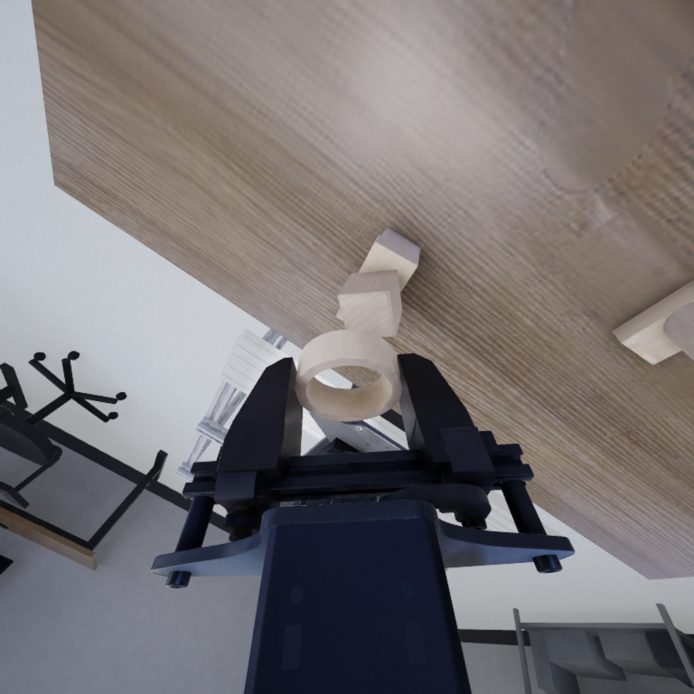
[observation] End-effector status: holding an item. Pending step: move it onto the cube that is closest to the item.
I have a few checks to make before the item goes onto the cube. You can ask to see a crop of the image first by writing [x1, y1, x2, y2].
[280, 230, 490, 440]
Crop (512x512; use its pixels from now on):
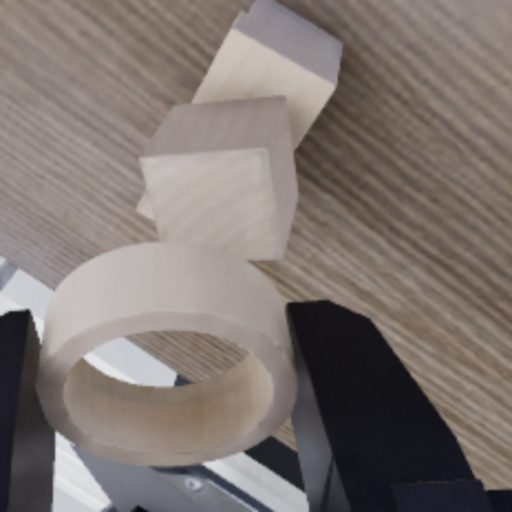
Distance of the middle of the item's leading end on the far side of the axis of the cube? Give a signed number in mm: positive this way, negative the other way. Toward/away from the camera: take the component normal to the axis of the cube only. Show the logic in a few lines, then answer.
Leading end at (165, 329), cube at (211, 210)
Gap along the axis ≈ 45.6 mm
Pushed straight on, it lands at (217, 202)
Its miss has a component of 9.0 px nearer to the camera
Scale that way ≈ 3.78 px/mm
Offset = 9.0 / 3.78 = 2.4 mm
Answer: -2.4
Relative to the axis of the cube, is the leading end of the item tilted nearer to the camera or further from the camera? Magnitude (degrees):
Nearer, 3°
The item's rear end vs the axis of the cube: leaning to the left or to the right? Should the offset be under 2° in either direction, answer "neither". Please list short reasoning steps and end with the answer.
Leading end at (165, 329)
10 mm back along its center line: (167, 374)
If it were straight, that would be at (150, 367)
The difference has a component of 18.7 px to the right
At about 6.08 px/mm, that's 18.7 / 6.08 = 3.1 mm
Its rear end leans asin(3.1 / 10) = 18° that way, so its leading end points to the left
Answer: Right
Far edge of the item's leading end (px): (135, 398)
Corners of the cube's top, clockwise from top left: (137, 156), (269, 147), (283, 261), (162, 264)
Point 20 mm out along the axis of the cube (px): (191, 258)
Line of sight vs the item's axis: 48°
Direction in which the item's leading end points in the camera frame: [-0.02, -0.70, 0.71]
